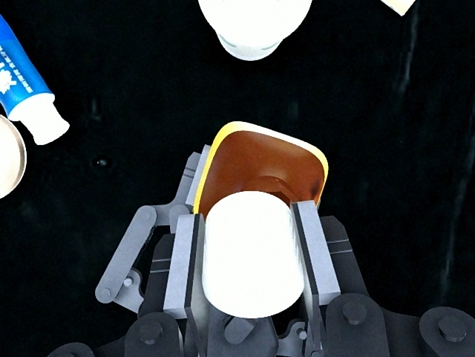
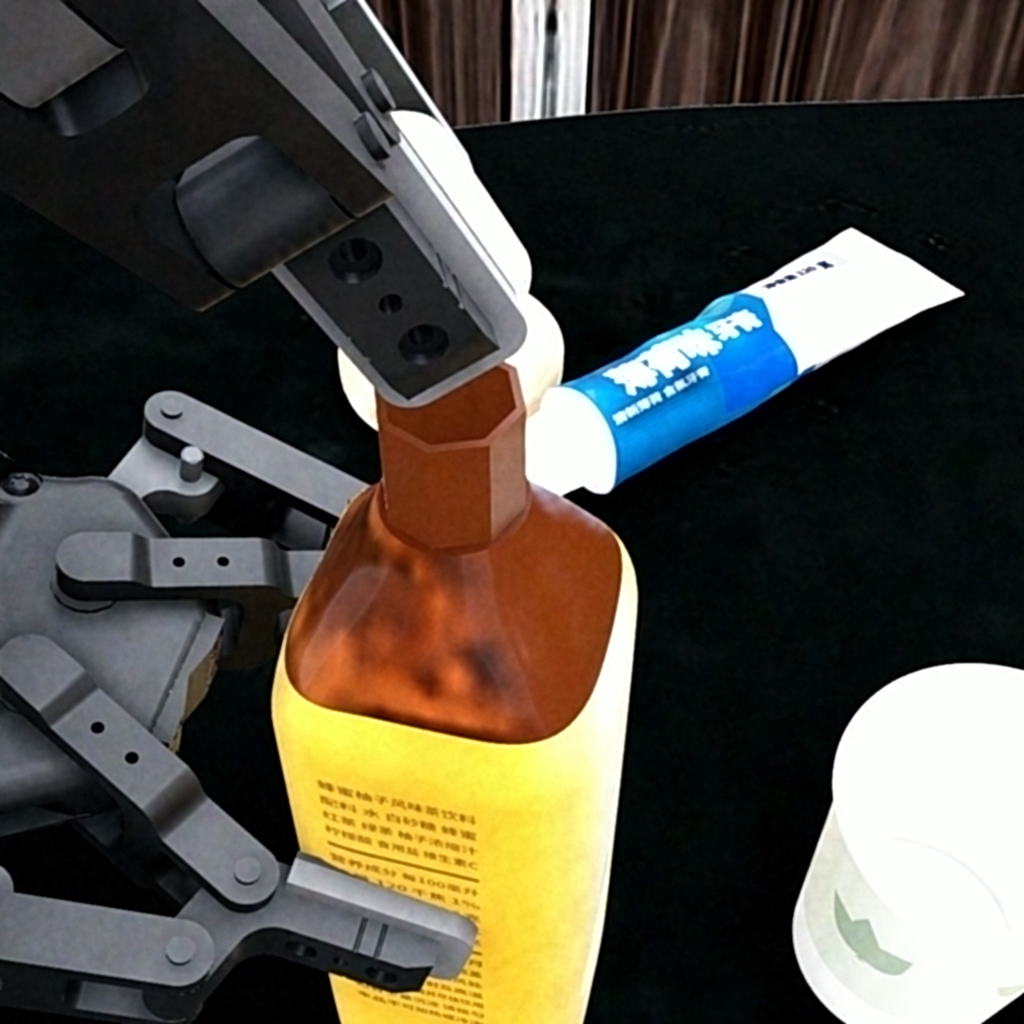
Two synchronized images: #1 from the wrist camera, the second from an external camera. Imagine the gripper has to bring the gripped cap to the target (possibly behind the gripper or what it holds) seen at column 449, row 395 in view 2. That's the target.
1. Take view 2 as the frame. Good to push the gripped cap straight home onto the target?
No. Tilt the gripped cap's tail end 27 degrees right, pivoting on its leading end. Shift the gripped cap 7.8 mm closer to the camera. Then guide it straight on.
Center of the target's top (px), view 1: (270, 218)
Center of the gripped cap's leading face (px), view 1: (249, 226)
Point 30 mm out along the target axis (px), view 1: (279, 242)
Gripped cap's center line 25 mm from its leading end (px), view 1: (253, 286)
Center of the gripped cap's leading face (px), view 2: (442, 306)
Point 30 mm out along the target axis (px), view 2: (441, 233)
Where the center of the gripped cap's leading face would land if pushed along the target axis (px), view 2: (445, 359)
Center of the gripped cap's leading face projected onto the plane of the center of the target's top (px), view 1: (248, 219)
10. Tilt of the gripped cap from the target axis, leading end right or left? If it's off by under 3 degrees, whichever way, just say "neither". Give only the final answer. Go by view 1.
neither
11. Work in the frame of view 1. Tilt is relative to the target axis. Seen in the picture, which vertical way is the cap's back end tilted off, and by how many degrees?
Down, 27°
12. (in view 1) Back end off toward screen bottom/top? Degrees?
Toward screen bottom, 27°
